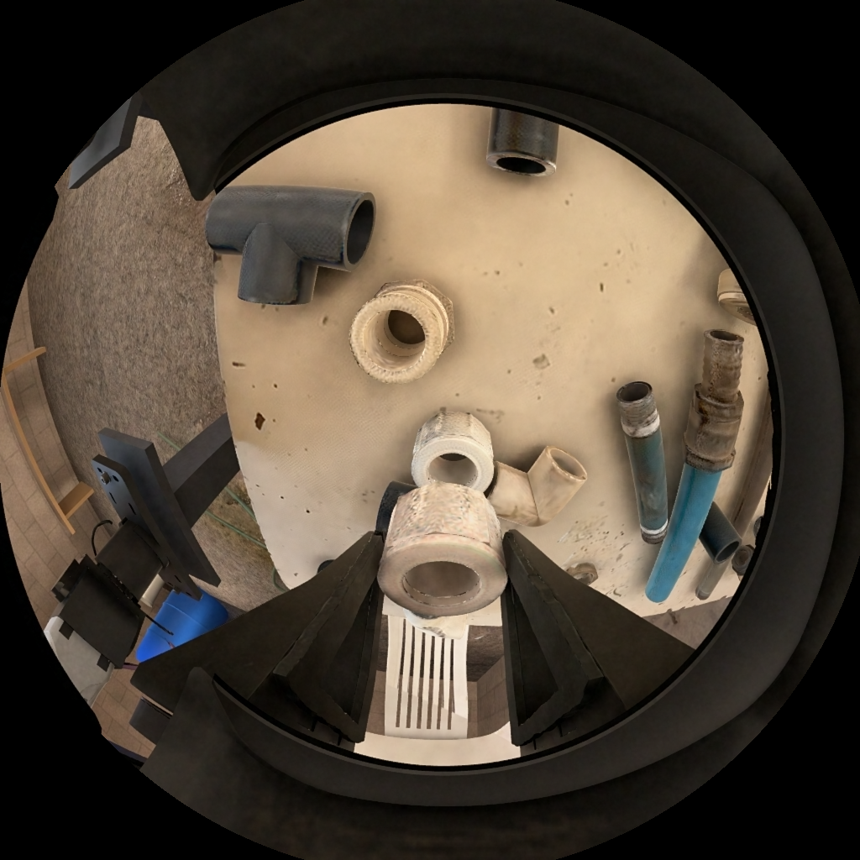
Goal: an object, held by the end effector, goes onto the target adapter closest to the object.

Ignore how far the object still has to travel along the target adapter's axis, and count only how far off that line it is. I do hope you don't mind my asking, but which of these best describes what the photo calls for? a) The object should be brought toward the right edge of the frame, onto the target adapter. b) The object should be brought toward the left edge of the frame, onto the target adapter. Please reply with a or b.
a
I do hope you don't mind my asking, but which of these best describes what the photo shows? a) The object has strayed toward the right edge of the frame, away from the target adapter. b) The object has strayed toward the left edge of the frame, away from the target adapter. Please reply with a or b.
b
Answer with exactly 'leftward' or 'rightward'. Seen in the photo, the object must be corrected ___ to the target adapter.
rightward
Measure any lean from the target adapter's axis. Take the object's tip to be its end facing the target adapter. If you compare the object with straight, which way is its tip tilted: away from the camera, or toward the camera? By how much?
Away from the camera, 4 degrees
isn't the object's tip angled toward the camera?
no
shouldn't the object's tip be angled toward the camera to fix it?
yes
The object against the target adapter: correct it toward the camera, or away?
away
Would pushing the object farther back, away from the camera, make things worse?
No
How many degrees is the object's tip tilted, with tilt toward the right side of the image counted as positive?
-2°
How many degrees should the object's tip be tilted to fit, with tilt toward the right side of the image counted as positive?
2°
